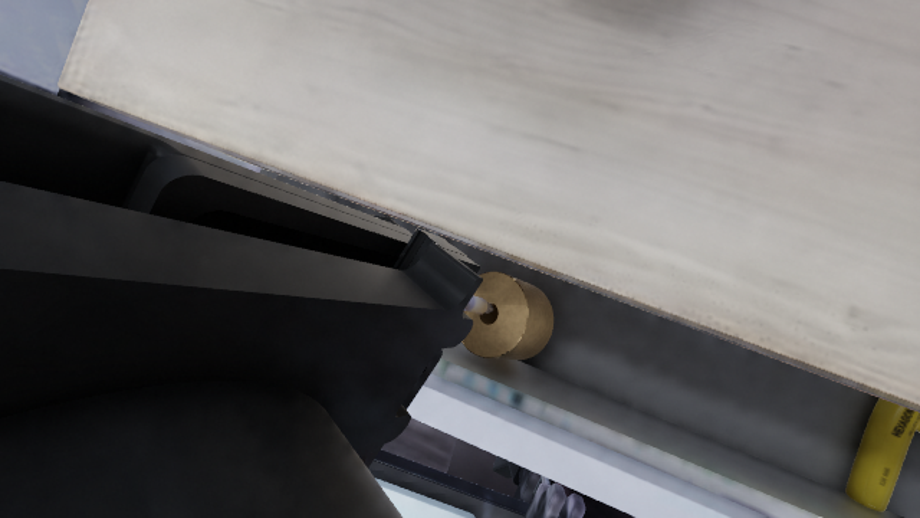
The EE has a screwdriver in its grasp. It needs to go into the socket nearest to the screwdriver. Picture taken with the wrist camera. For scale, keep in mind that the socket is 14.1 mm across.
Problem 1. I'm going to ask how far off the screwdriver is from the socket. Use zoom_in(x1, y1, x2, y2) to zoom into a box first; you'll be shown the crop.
zoom_in(390, 250, 540, 400)
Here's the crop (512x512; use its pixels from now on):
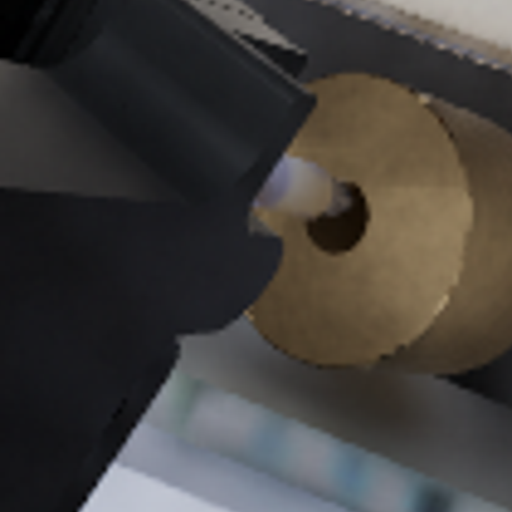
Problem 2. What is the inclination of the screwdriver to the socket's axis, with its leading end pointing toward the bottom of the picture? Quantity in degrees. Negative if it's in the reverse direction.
+0.2
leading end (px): x=348, y=201
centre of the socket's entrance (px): x=336, y=216
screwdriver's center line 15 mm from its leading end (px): x=305, y=190
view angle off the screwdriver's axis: 32.1 deg
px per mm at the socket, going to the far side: 4.5
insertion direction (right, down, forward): [0.59, 0.24, 0.77]
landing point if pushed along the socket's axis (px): x=349, y=202
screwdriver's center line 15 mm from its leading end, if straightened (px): x=304, y=190
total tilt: 0.3 deg
